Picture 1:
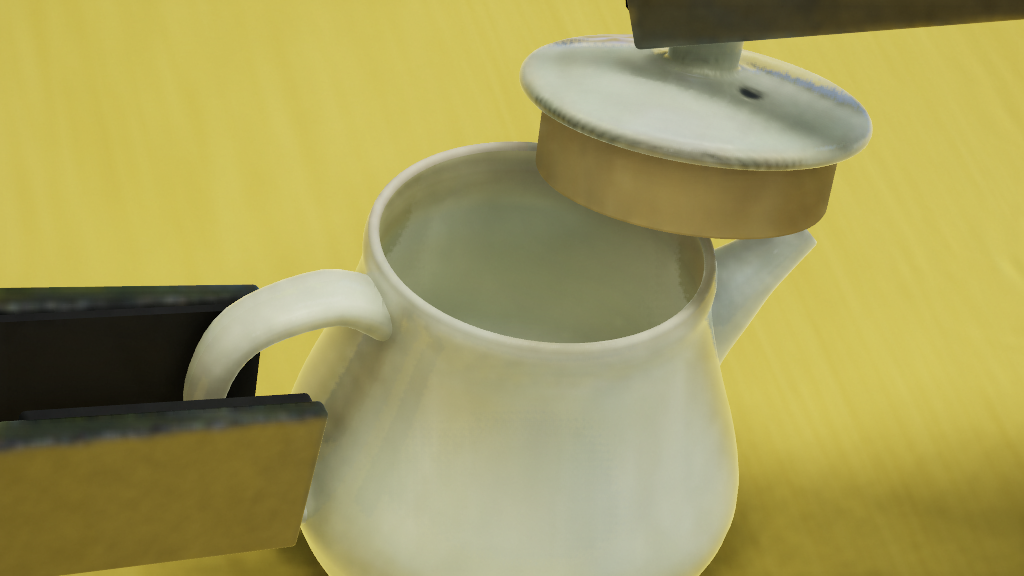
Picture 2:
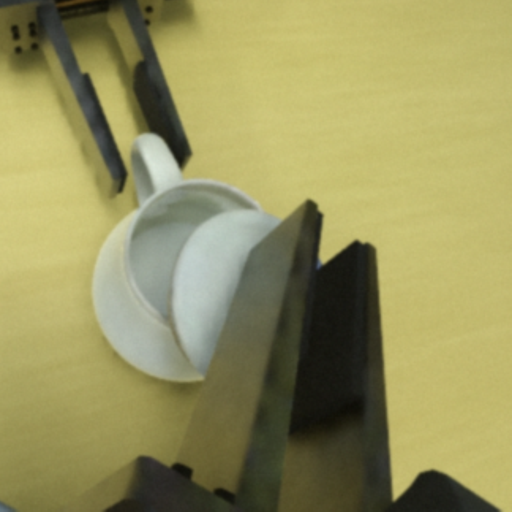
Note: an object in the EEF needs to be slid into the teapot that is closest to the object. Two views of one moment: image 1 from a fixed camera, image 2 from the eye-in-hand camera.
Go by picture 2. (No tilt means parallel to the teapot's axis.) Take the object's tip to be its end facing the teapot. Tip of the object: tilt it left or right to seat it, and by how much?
Right by 15°
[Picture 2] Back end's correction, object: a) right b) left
b
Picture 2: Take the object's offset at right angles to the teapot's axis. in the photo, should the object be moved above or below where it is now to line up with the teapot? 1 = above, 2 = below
1
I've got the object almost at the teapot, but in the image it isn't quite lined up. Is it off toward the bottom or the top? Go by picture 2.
bottom
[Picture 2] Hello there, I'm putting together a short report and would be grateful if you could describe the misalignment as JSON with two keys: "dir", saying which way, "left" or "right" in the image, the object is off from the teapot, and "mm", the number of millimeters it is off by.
{"dir": "right", "mm": 9.6}
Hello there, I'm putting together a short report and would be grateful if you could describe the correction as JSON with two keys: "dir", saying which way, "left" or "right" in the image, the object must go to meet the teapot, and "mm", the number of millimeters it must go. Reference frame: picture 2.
{"dir": "left", "mm": 9.6}
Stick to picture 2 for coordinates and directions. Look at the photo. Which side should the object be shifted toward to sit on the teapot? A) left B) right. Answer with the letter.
A
